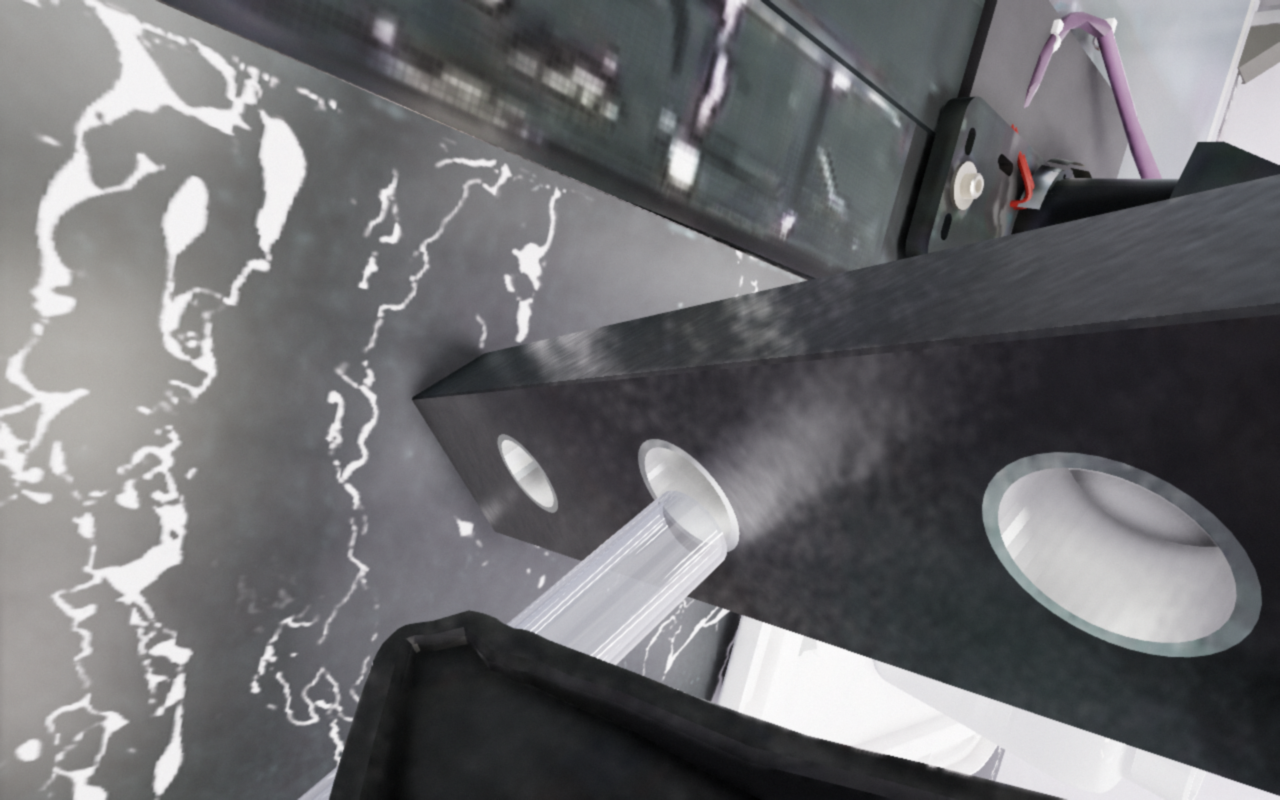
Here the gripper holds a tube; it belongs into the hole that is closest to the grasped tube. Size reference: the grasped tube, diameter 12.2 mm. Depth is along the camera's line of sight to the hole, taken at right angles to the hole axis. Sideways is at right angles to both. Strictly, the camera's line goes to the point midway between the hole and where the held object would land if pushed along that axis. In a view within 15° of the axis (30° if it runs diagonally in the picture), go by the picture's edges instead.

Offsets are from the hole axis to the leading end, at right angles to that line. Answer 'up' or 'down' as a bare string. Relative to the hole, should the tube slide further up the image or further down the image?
up

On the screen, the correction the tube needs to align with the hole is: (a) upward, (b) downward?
(a) upward

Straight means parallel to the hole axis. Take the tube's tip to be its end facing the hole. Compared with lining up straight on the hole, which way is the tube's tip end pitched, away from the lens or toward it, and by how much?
Away from the lens, 6°
